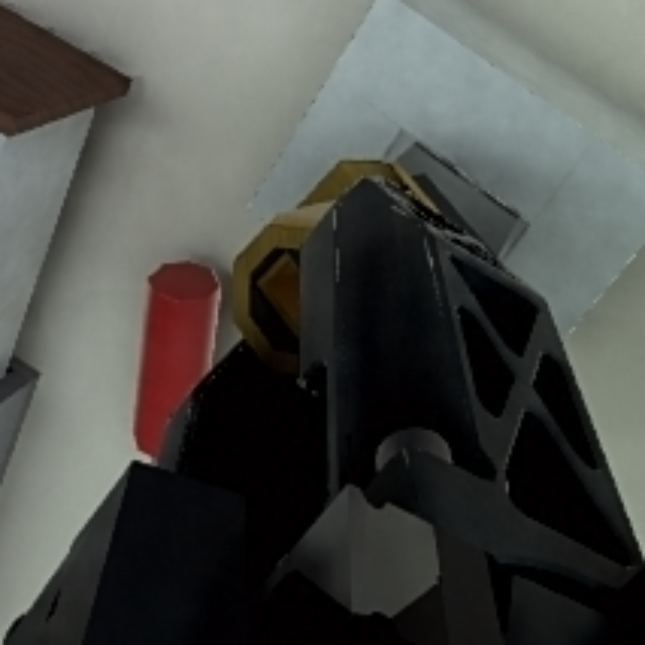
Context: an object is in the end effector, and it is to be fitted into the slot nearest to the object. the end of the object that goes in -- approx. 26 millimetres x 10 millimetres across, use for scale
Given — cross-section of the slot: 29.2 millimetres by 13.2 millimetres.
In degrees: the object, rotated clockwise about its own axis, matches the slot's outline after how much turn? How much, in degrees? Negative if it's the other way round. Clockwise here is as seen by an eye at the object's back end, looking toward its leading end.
-9
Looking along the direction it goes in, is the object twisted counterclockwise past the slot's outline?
No.
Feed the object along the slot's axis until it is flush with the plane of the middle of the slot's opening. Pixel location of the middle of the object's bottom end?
(458, 228)
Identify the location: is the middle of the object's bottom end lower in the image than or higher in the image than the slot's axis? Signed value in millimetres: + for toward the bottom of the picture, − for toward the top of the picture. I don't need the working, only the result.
4.8
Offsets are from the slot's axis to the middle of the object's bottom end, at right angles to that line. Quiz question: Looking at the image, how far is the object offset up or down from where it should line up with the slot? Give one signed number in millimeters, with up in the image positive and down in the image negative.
-4.8 mm
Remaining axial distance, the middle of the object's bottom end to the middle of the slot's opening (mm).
5.9 mm
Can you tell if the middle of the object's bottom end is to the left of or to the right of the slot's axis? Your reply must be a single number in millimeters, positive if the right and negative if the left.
2.6
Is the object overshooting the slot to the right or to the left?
right
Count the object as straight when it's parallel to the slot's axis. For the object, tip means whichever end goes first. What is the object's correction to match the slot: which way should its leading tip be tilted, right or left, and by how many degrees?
Left, 8 degrees
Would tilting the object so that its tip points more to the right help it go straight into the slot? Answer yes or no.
no
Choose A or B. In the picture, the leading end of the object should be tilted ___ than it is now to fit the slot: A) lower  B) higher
B
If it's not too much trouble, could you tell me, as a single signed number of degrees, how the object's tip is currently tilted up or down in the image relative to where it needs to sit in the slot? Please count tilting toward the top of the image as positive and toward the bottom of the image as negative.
-10°
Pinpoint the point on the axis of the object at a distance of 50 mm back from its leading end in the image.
(318, 290)
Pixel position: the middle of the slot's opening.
(445, 203)
